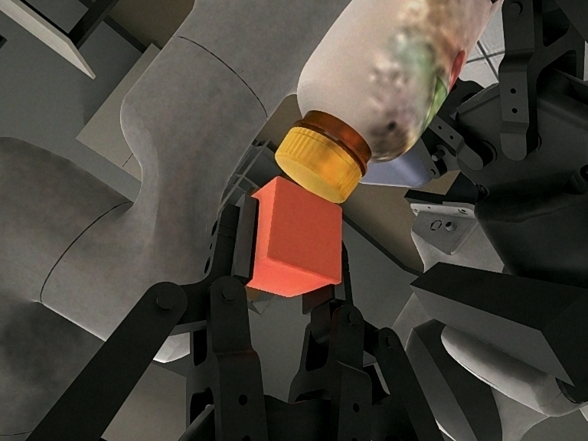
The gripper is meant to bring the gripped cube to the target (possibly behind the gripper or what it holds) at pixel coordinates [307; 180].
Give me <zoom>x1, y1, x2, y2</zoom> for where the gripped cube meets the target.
<zoom>160, 110, 390, 340</zoom>
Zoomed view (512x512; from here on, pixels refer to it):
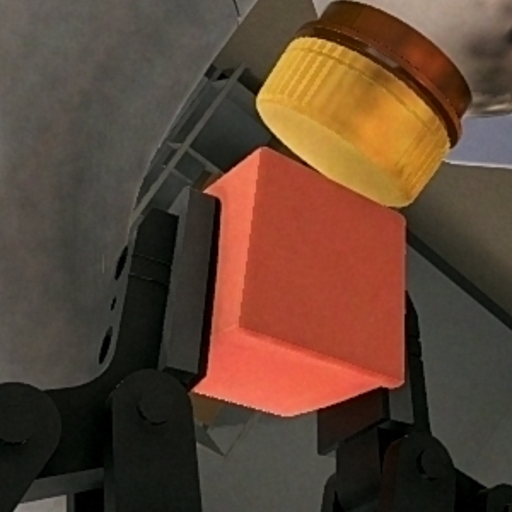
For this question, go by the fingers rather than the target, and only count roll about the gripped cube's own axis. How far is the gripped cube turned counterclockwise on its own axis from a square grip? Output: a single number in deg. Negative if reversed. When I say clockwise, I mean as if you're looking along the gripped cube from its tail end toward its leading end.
-8
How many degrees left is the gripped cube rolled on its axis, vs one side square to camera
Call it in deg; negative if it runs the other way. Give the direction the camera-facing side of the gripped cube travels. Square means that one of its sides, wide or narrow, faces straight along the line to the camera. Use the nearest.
-33
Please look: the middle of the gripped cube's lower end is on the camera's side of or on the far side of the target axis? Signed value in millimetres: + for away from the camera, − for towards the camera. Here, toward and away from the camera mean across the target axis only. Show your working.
Leading end at (284, 215), target at (328, 157)
Gap along the axis ≈ 15.1 mm
Pushed straight on, it lands at (326, 156)
Its miss has a component of 0.4 px away from the camera
Scale that way ≈ 1.11 px/mm
Offset = 0.4 / 1.11 = 0.4 mm
Final answer: 0.4
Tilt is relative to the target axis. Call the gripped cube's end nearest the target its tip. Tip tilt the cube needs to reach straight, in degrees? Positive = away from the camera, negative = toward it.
-27°
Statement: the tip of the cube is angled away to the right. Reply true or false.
false
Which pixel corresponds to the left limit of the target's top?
(253, 104)
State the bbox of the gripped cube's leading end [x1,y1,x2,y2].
[166, 141, 408, 270]
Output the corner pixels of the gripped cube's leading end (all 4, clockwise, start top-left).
(166, 216), (262, 141), (408, 214), (300, 270)
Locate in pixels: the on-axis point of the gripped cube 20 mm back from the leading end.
(275, 305)
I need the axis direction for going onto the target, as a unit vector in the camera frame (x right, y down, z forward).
[0.57, -0.82, 0.10]
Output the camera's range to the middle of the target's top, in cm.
14.7 cm
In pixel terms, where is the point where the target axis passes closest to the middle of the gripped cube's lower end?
(287, 217)
